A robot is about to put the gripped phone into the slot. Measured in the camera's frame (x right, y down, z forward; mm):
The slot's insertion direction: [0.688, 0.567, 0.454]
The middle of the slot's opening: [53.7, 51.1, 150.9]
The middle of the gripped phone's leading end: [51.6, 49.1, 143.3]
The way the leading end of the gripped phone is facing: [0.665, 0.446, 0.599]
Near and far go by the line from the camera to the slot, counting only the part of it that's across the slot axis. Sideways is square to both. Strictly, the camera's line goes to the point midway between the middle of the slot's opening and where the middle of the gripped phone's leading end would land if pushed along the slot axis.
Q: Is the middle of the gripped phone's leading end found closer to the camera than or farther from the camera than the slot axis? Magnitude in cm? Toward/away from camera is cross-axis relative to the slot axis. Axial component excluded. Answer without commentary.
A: closer, 0.5 cm

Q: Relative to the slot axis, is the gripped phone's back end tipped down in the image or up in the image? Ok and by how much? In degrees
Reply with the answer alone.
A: down, 5°

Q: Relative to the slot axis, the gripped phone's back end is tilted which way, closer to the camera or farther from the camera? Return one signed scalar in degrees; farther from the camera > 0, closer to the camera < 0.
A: -10

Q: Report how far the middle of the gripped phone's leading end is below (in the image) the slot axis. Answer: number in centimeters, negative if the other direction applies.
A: 0.0
